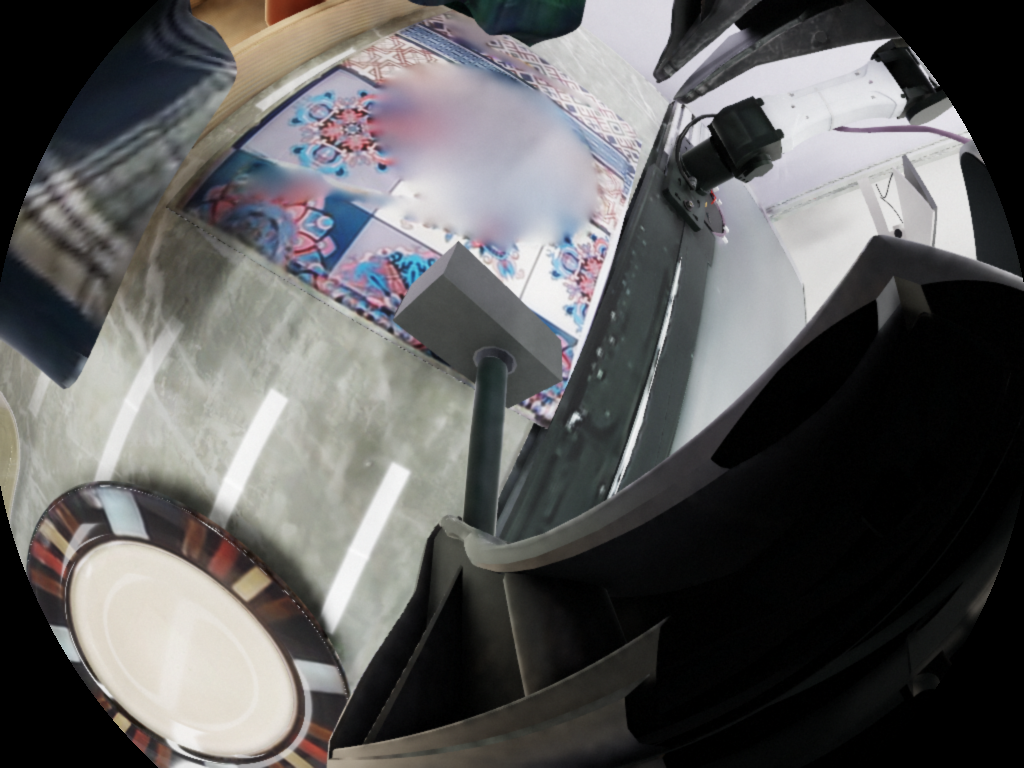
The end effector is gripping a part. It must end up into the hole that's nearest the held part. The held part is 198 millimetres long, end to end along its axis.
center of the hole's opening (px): (494, 361)
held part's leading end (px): (493, 363)
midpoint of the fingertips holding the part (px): (471, 516)
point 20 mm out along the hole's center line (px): (489, 396)
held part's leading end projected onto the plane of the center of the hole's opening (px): (493, 360)
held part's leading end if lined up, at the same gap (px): (494, 364)
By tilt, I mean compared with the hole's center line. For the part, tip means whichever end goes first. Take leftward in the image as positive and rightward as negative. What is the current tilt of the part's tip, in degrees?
2°
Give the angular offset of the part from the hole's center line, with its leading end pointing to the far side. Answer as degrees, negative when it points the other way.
8
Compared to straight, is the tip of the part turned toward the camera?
No
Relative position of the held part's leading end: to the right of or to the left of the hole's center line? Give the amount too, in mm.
1 mm left
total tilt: 8°
